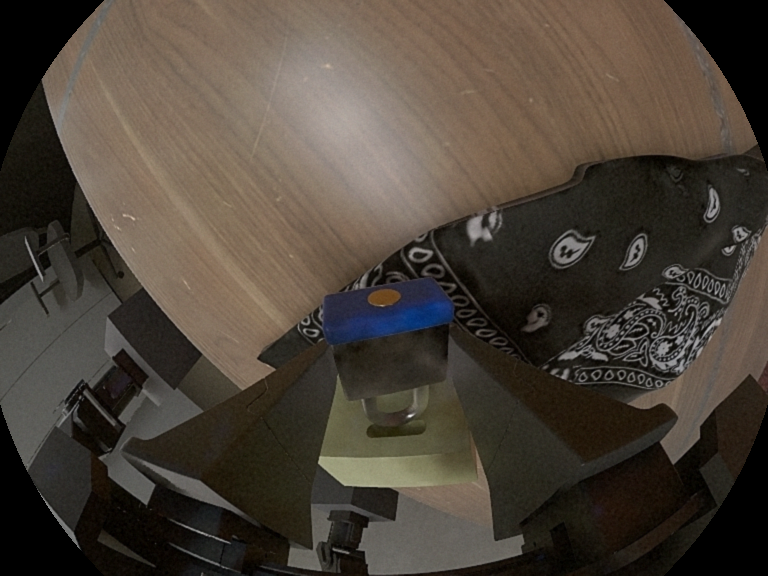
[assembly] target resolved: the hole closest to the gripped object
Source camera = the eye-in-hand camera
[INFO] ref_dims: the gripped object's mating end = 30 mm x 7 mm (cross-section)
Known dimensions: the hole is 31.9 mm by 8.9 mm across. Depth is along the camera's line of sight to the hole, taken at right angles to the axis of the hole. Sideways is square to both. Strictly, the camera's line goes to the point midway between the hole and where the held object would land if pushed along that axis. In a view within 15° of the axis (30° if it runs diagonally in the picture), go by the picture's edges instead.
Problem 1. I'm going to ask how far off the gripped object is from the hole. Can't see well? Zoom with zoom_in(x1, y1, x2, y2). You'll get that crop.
zoom_in(280, 230, 540, 490)
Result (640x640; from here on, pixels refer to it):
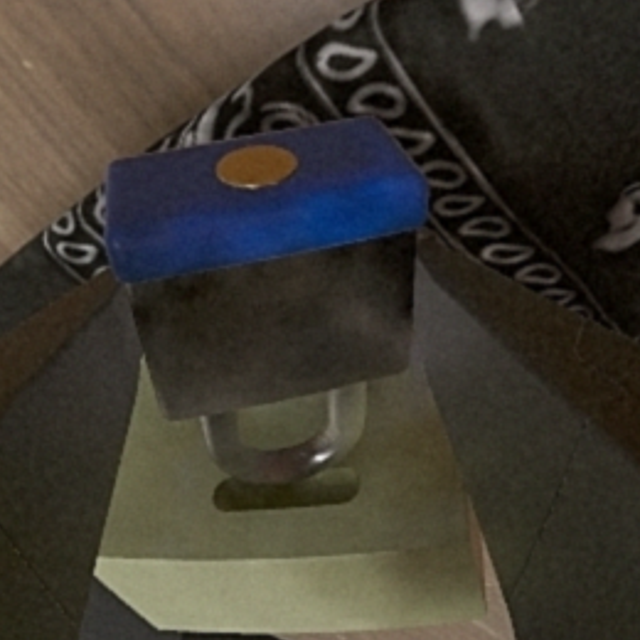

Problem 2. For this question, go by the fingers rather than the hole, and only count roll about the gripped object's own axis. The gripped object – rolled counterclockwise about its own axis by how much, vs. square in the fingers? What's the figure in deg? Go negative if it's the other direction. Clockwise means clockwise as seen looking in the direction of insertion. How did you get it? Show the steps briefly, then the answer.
Across its leading end, its midline runs from [258, 481] to [322, 467]
Square in the fingers, that would run from [258, 476] to [323, 472]
So it's rolled about 10° counterclockwise
Answer: 10

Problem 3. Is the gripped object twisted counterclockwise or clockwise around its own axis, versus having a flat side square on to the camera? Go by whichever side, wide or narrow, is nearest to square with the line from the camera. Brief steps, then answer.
Across its leading end, its midline runs from [258, 481] to [322, 467]
Square to the camera, that would run from [258, 478] to [322, 470]
So it's rolled about 8° counterclockwise
Answer: counterclockwise

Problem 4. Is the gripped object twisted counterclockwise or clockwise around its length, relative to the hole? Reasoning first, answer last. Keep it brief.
Across its leading end, its midline runs from [258, 481] to [322, 467]
Matched to the hole, that would run from [258, 473] to [323, 475]
So it's rolled about 18° counterclockwise
Answer: counterclockwise

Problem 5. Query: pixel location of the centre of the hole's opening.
[284, 490]

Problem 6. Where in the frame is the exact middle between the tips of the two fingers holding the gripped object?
[281, 272]

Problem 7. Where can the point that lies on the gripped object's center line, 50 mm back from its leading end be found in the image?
[269, 284]

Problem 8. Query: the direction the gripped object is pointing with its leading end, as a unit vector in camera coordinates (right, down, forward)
[0.10, 0.88, 0.46]

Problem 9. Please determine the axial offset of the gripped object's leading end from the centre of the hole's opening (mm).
5.7 mm

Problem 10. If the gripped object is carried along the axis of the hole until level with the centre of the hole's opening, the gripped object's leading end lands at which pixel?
[298, 488]

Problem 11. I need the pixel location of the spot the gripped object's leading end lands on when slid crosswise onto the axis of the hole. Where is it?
[276, 476]
